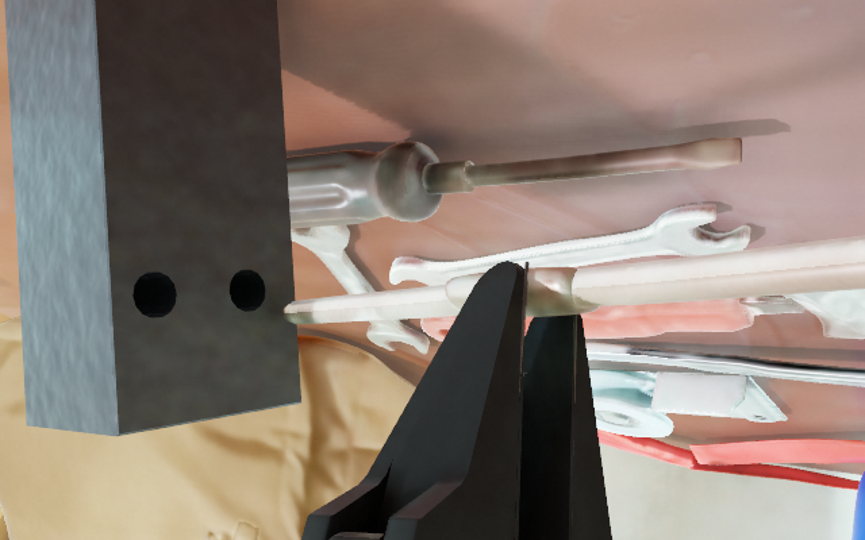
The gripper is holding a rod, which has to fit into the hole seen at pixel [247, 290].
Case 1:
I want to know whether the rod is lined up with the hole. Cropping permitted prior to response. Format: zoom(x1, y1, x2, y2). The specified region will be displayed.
zoom(160, 210, 420, 470)
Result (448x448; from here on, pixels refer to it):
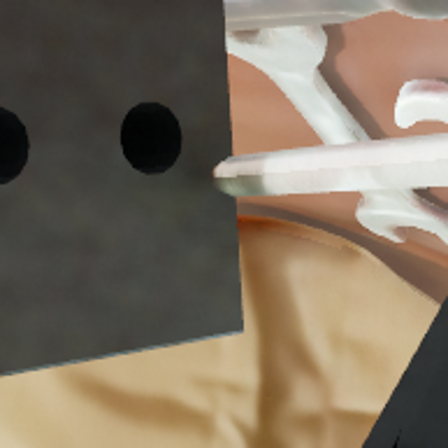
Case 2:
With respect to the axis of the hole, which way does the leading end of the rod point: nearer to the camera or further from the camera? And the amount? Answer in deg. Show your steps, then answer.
Leading end at [221, 177]
30 mm back along its center line: [360, 166]
If it were straight, that would be at [414, 166]
The difference has a component of 48.8 px nearer to the camera
At about 7.3 px/mm, that's 48.8 / 7.3 = 6.7 mm
Its tail end leans asin(6.7 / 30) = 13° that way, so its leading end points further from the camera
So: Further, 13°
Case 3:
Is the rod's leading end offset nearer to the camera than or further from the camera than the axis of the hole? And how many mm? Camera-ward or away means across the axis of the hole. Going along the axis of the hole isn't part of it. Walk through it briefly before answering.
Leading end at [221, 177], hole at [151, 138]
Gap along the axis ≈ 1.0 mm
Pushed straight in, it lands at [215, 177]
Its miss has a component of 61.2 px further from the camera
Scale that way ≈ 7.35 px/mm
Offset = 61.2 / 7.35 = 8.3 mm
So: Further, 8.3 mm
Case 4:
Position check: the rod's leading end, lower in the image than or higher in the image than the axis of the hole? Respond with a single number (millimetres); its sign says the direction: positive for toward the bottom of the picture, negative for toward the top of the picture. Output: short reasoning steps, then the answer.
Leading end at [221, 177], hole at [151, 138]
Gap along the axis ≈ 1.0 mm
Pushed straight in, it lands at [215, 177]
Its miss has a component of 44.6 px toward the bottom of the picture
Scale that way ≈ 9.11 px/mm
Offset = 44.6 / 9.11 = 4.9 mm
So: +4.9
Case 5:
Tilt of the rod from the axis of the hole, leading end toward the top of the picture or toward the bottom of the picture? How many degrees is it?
Down, 1°
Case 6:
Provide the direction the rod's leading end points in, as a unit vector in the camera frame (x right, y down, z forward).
[-0.58, 0.08, 0.81]
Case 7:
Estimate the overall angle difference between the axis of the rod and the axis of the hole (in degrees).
13°
